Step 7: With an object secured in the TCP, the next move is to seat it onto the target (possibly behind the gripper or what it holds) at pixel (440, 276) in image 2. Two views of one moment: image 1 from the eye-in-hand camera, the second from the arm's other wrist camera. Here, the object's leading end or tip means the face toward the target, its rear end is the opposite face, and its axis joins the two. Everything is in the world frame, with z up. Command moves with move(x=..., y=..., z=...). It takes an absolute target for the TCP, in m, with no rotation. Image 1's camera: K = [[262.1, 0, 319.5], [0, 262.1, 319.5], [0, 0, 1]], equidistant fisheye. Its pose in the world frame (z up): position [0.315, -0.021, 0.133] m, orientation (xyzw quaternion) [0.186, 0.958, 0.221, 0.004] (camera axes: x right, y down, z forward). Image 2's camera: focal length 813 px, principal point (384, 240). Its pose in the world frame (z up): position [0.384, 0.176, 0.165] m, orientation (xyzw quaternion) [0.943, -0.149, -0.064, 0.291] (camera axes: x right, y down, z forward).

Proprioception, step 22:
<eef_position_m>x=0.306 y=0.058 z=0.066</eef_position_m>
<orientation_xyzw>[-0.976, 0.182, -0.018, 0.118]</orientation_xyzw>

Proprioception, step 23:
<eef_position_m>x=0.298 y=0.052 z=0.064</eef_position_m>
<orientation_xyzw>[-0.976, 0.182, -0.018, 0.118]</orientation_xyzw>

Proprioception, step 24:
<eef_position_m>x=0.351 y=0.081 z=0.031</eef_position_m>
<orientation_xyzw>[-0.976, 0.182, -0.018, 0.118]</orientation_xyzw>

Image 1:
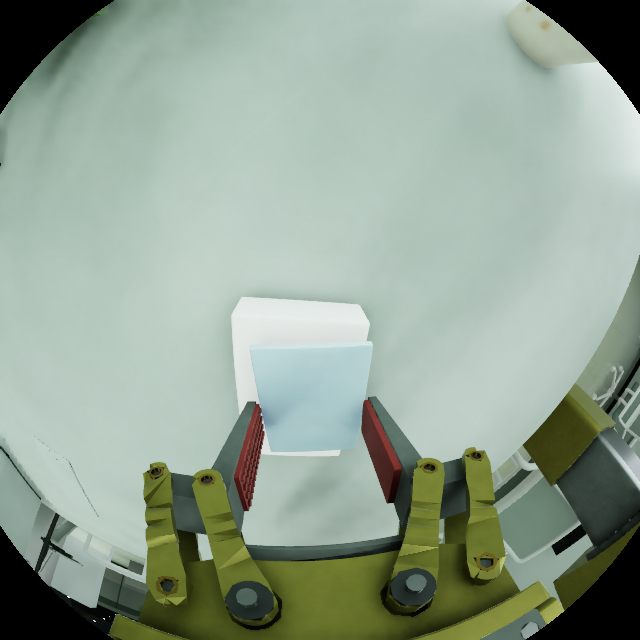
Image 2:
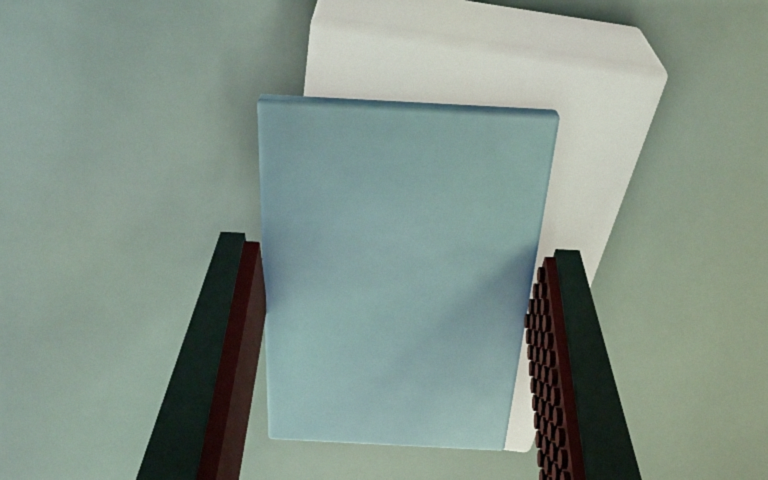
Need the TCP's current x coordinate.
0.351 m
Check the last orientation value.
[-0.976, 0.182, -0.018, 0.118]
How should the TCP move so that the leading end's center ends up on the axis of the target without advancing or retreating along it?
move(x=0.360, y=0.079, z=0.031)
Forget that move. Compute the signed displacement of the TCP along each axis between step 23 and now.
x=0.053 y=0.029 z=-0.033
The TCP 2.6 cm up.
move(x=0.351, y=0.081, z=0.057)
